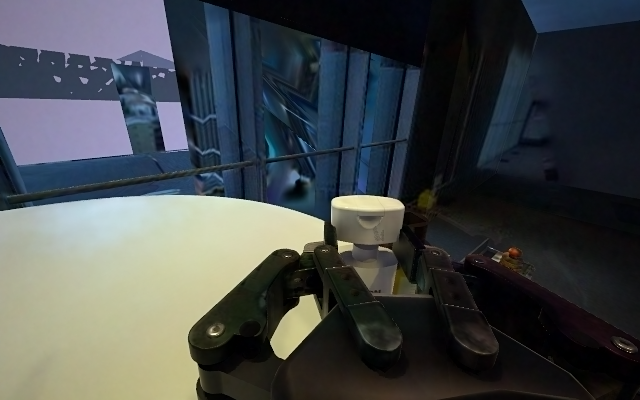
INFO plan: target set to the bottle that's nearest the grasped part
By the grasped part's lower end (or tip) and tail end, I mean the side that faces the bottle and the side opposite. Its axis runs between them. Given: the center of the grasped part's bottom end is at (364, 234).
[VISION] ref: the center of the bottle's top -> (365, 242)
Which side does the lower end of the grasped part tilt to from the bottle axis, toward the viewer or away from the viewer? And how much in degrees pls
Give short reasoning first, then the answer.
If it were straight, the grasped part would be seen about 62° from end-on
It's seen about 64° from end-on
Its tail end leans 64 - 62 = 2° away from the viewer, so its lower end points toward the viewer
Final answer: 2 degrees toward
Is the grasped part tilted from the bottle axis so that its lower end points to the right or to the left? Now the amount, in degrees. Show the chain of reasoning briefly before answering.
Lower end at (364, 234)
20 mm back along its center line: (366, 206)
If it were straight, that would be at (367, 206)
The difference has a component of 0.7 px to the left
At about 1.56 px/mm, that's 0.7 / 1.56 = 0.4 mm
Its tail end leans asin(0.4 / 20) = 1° that way, so its lower end points to the right
Final answer: 1 degree right
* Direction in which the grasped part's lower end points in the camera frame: [-0.02, 0.95, 0.31]
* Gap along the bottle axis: 9.1 mm
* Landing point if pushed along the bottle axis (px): (363, 245)
